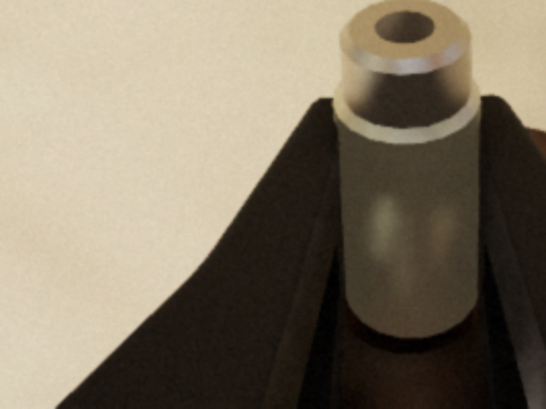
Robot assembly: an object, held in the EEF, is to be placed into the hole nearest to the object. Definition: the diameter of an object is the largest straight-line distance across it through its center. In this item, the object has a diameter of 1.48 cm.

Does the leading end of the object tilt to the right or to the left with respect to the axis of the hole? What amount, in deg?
Right, 1°

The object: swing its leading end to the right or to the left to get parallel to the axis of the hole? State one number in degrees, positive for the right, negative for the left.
-1

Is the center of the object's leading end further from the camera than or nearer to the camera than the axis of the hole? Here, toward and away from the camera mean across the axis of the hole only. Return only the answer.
Nearer

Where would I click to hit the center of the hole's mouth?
(408, 288)

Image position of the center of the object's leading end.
(412, 294)

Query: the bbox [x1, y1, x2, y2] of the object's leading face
[349, 247, 476, 348]

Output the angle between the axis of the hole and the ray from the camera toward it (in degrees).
44°

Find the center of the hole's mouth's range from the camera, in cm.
12.1 cm

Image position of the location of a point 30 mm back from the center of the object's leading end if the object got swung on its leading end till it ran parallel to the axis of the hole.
(410, 62)
